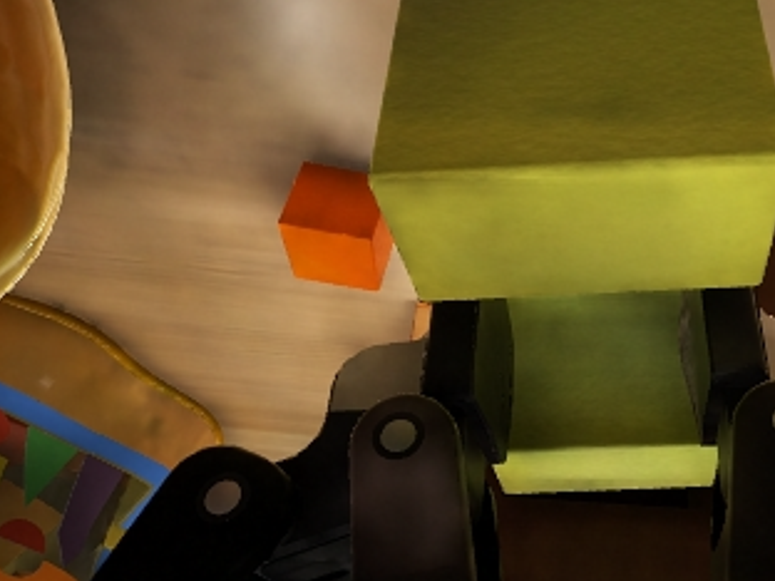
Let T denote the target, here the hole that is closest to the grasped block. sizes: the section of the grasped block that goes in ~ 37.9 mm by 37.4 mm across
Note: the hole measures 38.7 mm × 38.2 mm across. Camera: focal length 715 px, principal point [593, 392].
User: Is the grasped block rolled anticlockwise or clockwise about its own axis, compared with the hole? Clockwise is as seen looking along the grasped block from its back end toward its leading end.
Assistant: anticlockwise
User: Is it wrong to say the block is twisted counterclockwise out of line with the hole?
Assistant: No
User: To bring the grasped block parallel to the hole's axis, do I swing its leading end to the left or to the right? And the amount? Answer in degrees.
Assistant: 0°
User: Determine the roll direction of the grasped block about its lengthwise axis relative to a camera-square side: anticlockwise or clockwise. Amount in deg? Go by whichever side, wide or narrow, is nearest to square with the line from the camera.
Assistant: clockwise, 3°
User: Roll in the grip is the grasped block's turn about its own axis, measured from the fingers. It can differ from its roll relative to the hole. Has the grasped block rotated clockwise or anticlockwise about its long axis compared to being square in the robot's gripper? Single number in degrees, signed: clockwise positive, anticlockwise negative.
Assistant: 0
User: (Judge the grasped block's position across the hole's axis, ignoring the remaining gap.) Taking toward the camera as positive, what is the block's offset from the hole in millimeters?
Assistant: 2 mm
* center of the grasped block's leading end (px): [605, 398]
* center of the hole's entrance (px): [606, 412]
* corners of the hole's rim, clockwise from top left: [526, 329], [702, 337], [699, 509], [500, 496]
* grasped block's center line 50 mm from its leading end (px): [588, 213]
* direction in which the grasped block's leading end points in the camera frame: [0.06, 0.49, 0.87]
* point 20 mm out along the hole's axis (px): [602, 361]
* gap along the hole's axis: 0.010 m
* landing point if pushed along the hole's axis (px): [607, 421]
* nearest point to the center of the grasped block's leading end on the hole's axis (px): [604, 389]
